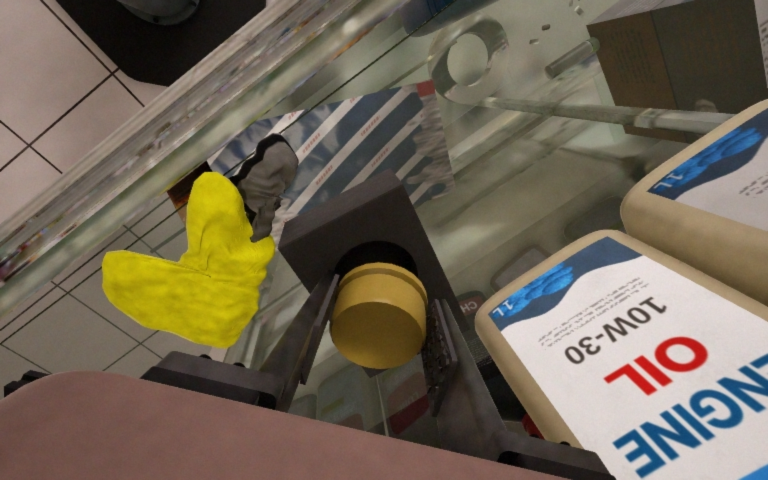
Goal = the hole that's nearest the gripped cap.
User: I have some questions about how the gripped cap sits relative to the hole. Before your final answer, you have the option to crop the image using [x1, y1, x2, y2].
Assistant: [280, 200, 470, 390]
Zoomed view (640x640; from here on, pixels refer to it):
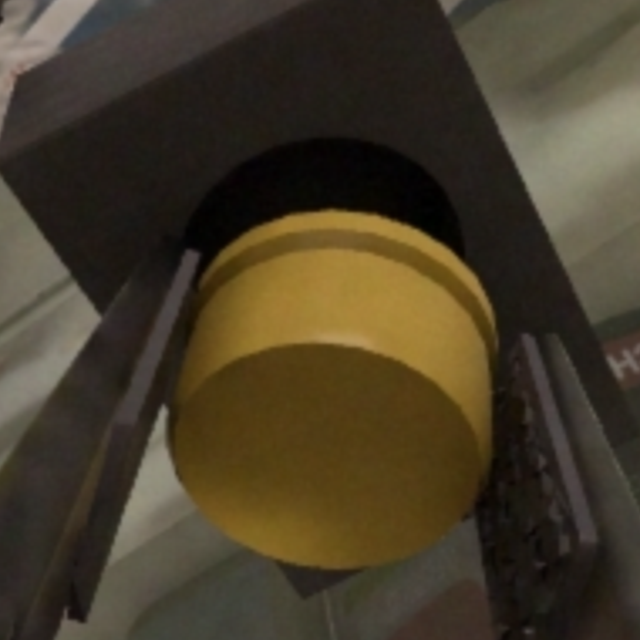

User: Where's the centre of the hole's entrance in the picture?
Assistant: (322,269)

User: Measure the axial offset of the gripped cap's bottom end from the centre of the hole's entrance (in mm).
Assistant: 20

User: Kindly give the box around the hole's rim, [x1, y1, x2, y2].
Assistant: [176, 137, 464, 390]

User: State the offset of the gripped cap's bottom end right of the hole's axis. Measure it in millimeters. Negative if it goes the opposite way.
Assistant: 0

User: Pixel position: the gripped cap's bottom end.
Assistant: (341,339)

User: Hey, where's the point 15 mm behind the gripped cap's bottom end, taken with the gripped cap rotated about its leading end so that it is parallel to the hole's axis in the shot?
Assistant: (358,401)

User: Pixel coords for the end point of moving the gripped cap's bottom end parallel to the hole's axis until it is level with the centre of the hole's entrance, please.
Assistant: (323,271)

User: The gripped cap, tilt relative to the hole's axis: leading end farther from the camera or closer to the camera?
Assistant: closer

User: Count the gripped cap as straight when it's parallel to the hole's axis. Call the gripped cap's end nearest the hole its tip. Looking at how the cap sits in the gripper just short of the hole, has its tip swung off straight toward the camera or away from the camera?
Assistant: Its tip has swung 3° toward the camera.

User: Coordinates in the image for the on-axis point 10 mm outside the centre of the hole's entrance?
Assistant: (331,302)

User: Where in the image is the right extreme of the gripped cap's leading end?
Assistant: (495,322)

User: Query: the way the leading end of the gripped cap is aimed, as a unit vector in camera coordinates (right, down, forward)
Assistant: [0.08, -0.49, 0.87]
